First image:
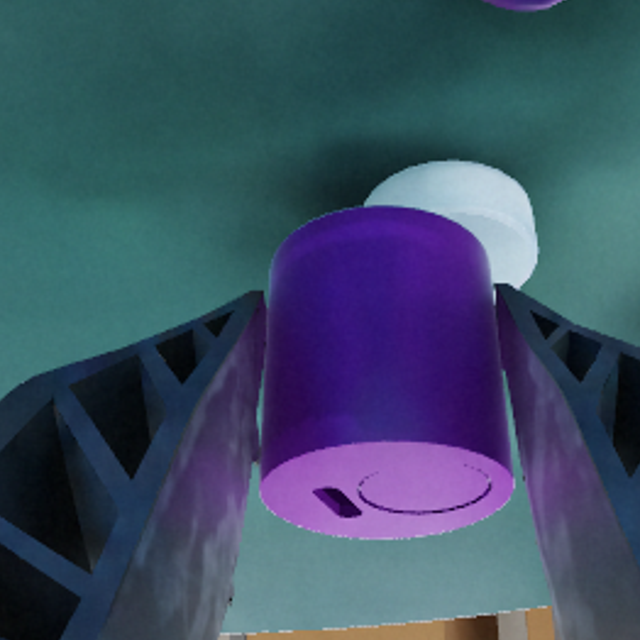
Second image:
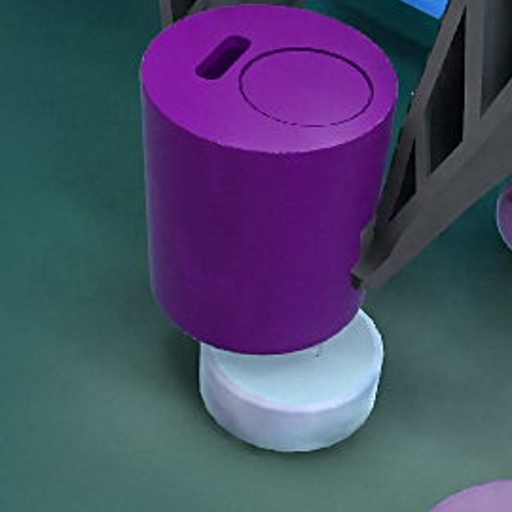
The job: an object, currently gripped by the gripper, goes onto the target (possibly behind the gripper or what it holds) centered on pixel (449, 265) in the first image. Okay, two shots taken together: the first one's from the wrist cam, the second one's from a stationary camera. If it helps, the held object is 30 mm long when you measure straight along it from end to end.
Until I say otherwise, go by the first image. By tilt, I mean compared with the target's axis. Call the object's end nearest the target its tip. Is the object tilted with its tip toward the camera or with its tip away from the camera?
It's tilted 2° with its tip toward the camera.
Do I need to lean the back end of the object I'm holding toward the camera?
Yes.
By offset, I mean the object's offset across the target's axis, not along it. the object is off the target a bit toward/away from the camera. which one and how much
toward, 3 mm
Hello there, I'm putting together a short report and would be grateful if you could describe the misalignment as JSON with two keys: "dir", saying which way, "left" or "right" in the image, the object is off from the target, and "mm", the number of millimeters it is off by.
{"dir": "left", "mm": 9}
